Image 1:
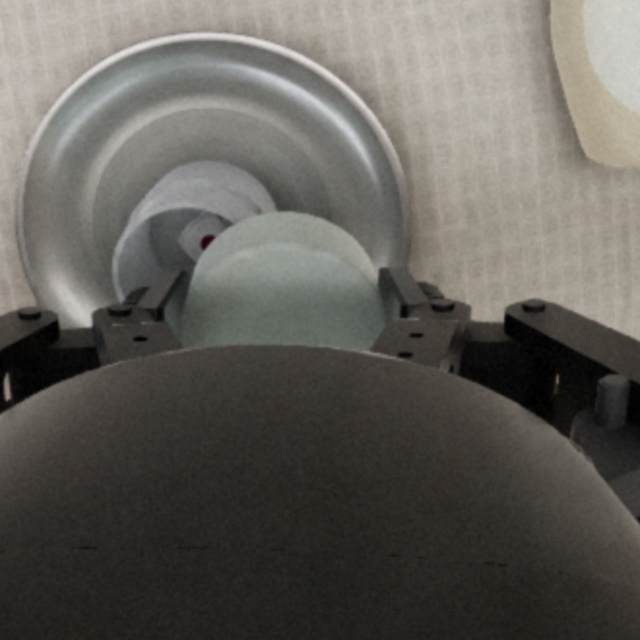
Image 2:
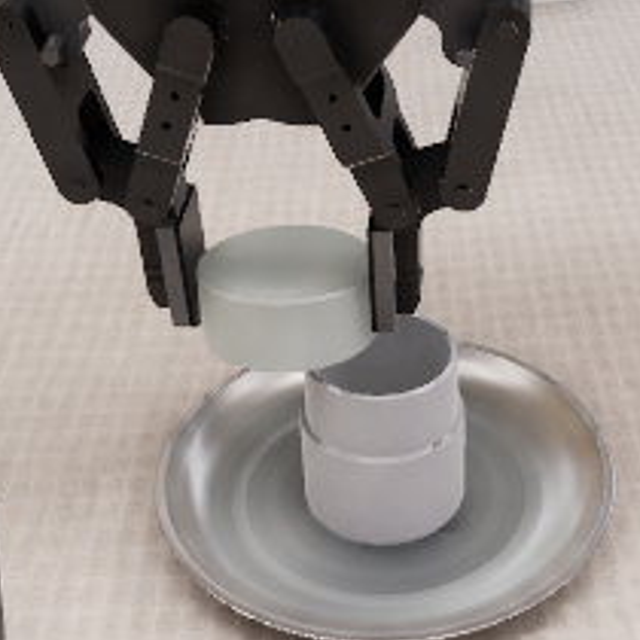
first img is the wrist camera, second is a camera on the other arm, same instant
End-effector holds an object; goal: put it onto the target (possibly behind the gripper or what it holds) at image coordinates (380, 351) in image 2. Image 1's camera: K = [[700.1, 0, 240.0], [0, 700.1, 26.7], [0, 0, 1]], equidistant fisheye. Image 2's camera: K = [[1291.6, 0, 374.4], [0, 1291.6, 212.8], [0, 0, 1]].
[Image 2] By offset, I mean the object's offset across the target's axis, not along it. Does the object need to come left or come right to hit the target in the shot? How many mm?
Right, 26 mm
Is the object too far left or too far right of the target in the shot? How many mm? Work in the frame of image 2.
Left, 26 mm
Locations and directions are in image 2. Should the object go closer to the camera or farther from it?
Closer
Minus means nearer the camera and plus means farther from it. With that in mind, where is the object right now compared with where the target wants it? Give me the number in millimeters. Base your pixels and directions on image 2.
+9 mm
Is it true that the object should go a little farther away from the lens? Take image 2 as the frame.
No
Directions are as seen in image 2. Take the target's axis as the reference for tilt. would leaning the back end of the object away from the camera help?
no
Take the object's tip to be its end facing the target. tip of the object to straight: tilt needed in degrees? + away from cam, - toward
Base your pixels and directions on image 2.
+6°
